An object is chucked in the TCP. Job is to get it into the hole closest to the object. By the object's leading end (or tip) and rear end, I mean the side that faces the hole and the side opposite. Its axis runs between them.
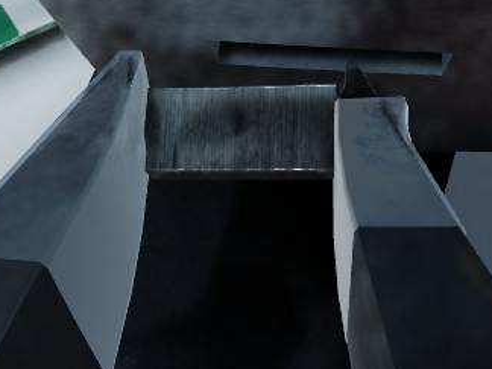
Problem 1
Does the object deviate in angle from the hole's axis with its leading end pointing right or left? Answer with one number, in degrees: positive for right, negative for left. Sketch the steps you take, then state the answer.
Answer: Leading end at (237, 91)
10 mm back along its center line: (234, 158)
If it were straight, that would be at (231, 158)
The difference has a component of 2.8 px right
At about 7.05 px/mm, that's 2.8 / 7.05 = 0.4 mm
Its rear end leans asin(0.4 / 10) = 2° that way, so its leading end points left
Answer: -2

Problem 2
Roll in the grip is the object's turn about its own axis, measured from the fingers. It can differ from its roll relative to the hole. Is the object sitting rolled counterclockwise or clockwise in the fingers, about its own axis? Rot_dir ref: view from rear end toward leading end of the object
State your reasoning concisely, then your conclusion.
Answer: Across its leading end, its midline runs from (143, 93) to (339, 88)
Square in the fingers, that would run from (138, 87) to (339, 93)
So it's rolled about 10° counterclockwise
Answer: Counterclockwise

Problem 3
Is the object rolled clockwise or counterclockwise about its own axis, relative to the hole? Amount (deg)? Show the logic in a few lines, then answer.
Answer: Across its leading end, its midline runs from (143, 93) to (339, 88)
Matched to the hole, that would run from (138, 88) to (340, 93)
So it's rolled about 10° counterclockwise
Answer: Counterclockwise, 10°

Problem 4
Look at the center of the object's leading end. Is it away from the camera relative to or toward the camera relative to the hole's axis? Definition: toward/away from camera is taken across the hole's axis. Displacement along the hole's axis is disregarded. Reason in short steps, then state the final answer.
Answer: Leading end at (237, 91), hole at (330, 59)
Gap along the axis ≈ 5.0 mm
Pushed straight in, it lands at (240, 59)
Its miss has a component of 6.5 px away from the camera
Scale that way ≈ 2.15 px/mm
Offset = 6.5 / 2.15 = 3.0 mm
Answer: Away

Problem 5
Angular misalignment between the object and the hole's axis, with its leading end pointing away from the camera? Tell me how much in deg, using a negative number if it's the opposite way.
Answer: 1

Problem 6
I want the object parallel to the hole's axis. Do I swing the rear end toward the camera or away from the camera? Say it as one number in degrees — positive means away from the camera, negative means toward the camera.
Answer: 1

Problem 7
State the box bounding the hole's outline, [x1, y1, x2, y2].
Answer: [208, 40, 453, 75]

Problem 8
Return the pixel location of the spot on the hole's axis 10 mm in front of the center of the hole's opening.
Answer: (326, 126)

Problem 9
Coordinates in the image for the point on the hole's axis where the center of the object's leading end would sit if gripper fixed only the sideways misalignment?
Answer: (328, 92)

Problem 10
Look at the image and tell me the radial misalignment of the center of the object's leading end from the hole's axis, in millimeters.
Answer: 13.4 mm
